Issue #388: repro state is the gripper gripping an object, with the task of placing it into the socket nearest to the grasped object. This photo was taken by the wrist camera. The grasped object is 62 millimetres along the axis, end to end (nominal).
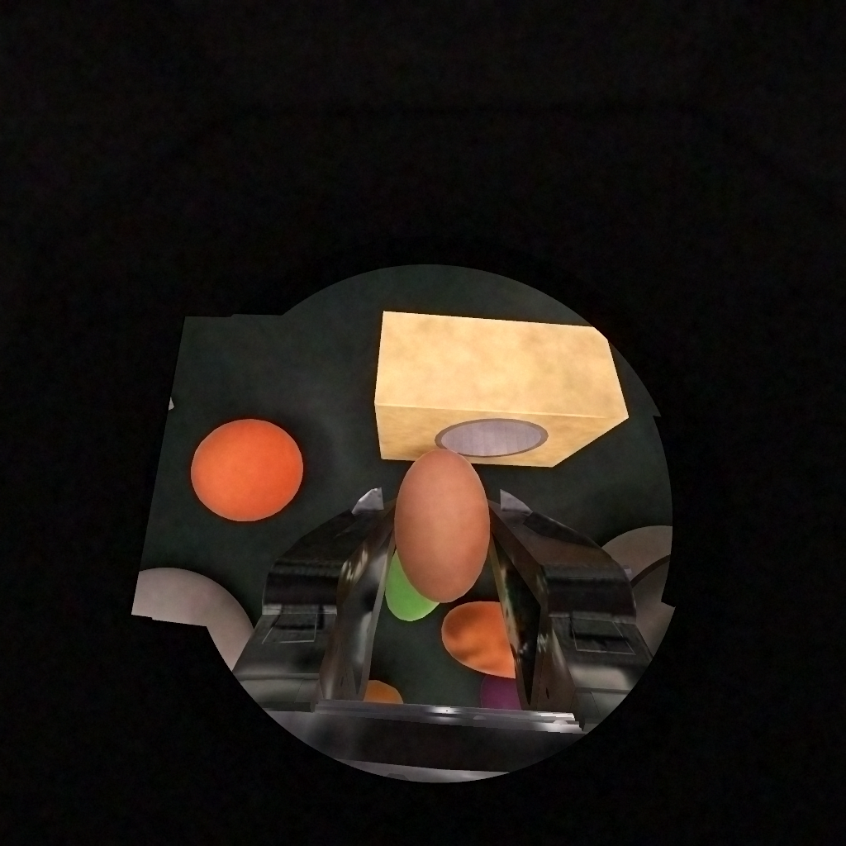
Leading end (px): [441, 449]
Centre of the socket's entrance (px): [489, 440]
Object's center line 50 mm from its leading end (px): [442, 569]
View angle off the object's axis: 77°
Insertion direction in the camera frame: [0.02, -0.91, 0.42]
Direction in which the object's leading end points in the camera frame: [0.01, -0.95, 0.30]
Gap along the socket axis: 0.38 cm
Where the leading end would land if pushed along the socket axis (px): [441, 441]
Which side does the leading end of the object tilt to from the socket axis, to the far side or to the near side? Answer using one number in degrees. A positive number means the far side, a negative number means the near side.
-7
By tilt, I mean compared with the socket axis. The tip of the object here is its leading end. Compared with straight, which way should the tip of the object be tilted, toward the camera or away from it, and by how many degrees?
Away from the camera, 7°
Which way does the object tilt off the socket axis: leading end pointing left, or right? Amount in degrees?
0°
